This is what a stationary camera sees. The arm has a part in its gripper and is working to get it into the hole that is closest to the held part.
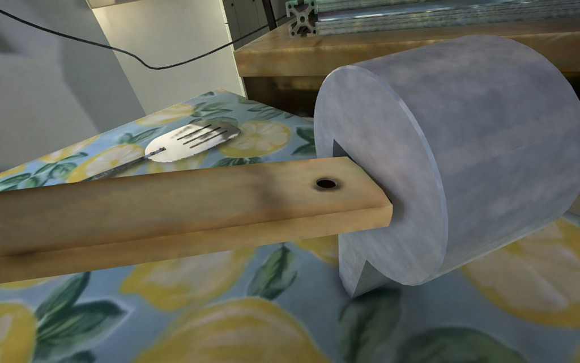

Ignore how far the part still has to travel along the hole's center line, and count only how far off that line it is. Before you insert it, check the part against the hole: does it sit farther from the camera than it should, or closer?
Closer
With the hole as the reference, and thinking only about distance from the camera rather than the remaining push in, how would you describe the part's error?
Closer to the camera than the target
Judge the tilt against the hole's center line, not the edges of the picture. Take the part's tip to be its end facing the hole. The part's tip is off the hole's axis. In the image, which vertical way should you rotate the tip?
Up
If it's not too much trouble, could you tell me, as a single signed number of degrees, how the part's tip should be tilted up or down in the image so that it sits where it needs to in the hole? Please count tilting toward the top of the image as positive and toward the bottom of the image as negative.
+12°
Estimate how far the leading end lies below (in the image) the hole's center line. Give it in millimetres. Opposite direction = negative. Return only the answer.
3.0
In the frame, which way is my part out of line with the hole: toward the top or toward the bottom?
bottom
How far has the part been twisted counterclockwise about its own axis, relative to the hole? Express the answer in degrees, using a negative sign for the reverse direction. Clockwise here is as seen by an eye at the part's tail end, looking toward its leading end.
11
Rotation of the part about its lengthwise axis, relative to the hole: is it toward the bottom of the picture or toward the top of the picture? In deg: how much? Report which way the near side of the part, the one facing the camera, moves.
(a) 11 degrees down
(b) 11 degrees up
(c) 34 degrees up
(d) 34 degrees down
b
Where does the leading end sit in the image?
(369, 186)
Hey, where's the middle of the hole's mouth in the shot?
(356, 179)
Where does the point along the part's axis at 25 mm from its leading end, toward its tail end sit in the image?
(278, 196)
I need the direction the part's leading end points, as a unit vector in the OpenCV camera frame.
[0.98, -0.10, 0.19]
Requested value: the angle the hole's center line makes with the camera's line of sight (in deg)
65
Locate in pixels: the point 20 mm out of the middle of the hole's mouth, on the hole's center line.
(296, 200)
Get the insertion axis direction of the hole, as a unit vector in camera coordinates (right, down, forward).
[0.93, -0.31, 0.19]
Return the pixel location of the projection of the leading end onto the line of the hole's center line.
(352, 181)
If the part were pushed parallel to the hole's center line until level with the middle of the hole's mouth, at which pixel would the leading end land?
(375, 184)
